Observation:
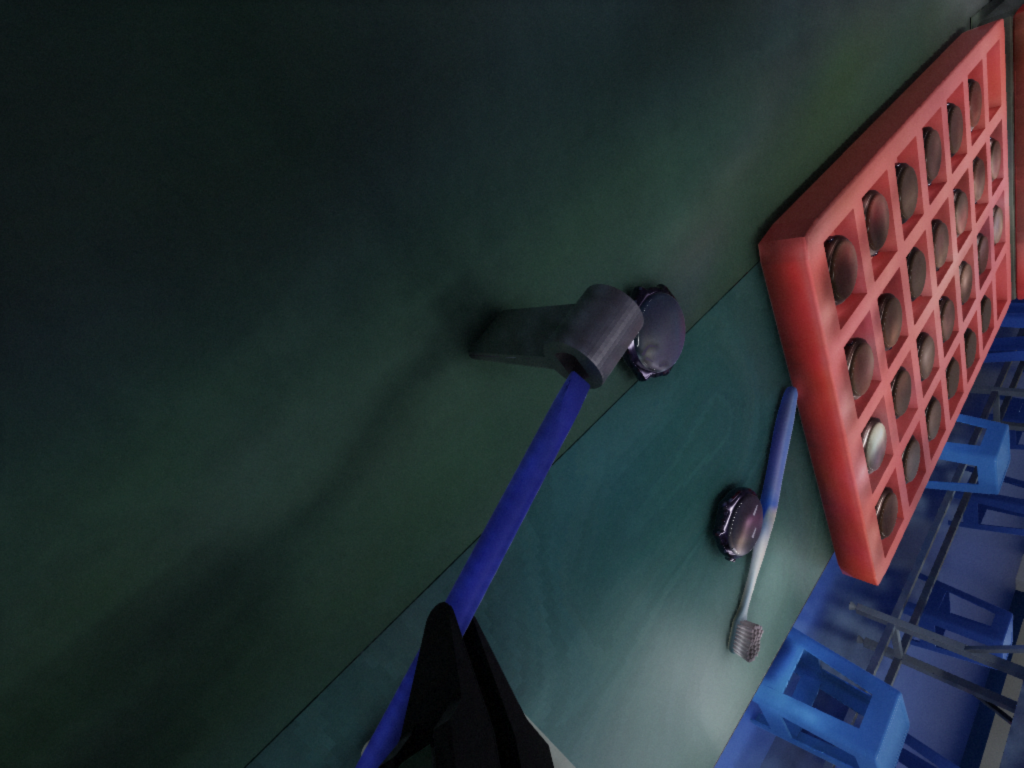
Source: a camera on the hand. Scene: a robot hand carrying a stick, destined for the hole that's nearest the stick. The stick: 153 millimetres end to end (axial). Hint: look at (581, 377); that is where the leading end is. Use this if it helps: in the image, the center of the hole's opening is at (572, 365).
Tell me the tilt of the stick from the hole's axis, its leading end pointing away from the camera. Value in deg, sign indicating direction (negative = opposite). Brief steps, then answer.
If it were straight, the stick would be seen about 65° from end-on
It's seen about 67° from end-on
Its tail end leans 67 - 65 = 2° away from the camera, so its leading end points towards the camera
=> -2
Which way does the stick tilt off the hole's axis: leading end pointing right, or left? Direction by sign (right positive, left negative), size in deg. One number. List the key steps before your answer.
Leading end at (581, 377)
50 mm back along its center line: (503, 525)
If it were straight, that would be at (485, 512)
The difference has a component of 22.0 px right
At about 3.65 px/mm, that's 22.0 / 3.65 = 6.0 mm
Its tail end leans asin(6.0 / 50) = 7° that way, so its leading end points left
=> -7
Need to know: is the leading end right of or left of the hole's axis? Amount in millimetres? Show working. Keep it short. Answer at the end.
Leading end at (581, 377), hole at (572, 365)
Gap along the axis ≈ 2.9 mm
Pushed straight in, it lands at (586, 371)
Its miss has a component of 14.6 px right
Scale that way ≈ 3.2 px/mm
Offset = 14.6 / 3.2 = 4.6 mm
=> right, 4.6 mm
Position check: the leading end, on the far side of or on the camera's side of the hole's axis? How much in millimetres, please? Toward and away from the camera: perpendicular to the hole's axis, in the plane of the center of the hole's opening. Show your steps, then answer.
Leading end at (581, 377), hole at (572, 365)
Gap along the axis ≈ 2.9 mm
Pushed straight in, it lands at (586, 371)
Its miss has a component of 4.0 px towards the camera
Scale that way ≈ 1.4 px/mm
Offset = 4.0 / 1.4 = 2.9 mm
=> camera's side, 2.9 mm
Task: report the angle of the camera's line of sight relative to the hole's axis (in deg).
64°
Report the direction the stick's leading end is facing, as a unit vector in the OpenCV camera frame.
[0.48, -0.82, 0.31]
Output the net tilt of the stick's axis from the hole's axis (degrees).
7°
